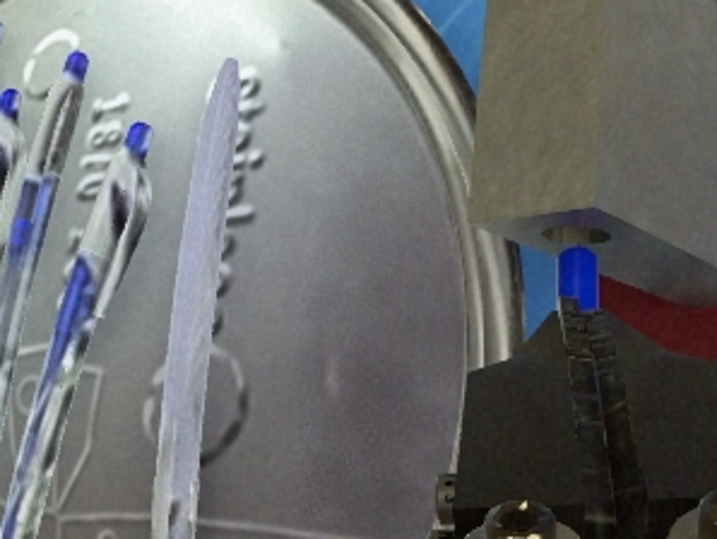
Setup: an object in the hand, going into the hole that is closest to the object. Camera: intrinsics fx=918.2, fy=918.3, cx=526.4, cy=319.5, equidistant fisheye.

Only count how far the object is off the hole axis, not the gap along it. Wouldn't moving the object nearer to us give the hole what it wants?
Yes
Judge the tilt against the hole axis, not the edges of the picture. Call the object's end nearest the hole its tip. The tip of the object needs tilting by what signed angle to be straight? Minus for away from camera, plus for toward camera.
+10°
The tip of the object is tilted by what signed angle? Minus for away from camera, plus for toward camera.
-10°
